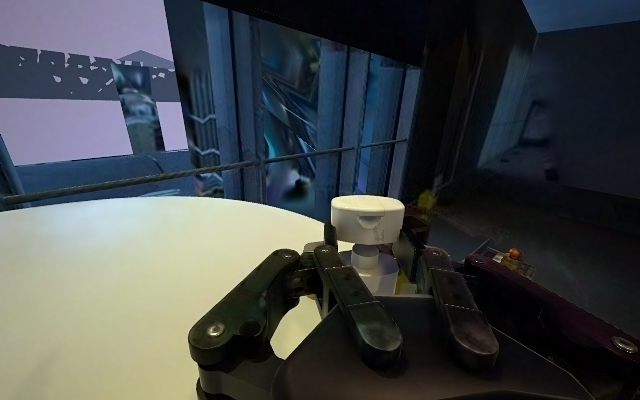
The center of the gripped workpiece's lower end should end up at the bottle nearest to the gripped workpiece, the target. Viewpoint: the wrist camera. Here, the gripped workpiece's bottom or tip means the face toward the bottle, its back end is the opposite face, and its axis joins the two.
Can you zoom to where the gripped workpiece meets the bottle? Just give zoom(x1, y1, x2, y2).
zoom(310, 170, 420, 280)
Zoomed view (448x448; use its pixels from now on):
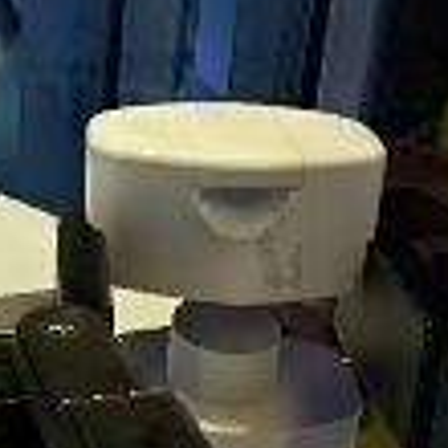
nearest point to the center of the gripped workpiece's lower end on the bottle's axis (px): (231, 274)

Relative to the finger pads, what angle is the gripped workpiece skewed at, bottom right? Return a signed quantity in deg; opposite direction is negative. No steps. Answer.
1

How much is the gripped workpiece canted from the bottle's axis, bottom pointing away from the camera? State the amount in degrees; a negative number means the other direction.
-3

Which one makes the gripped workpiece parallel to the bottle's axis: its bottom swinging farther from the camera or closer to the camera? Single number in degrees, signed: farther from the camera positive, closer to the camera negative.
3
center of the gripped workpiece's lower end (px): (222, 260)
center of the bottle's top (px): (226, 322)
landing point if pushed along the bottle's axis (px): (217, 307)
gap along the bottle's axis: 9.1 mm
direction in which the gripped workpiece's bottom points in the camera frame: [-0.02, 0.95, 0.31]

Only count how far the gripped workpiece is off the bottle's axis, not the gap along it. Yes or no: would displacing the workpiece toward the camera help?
Yes

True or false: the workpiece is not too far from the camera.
False
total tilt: 3°
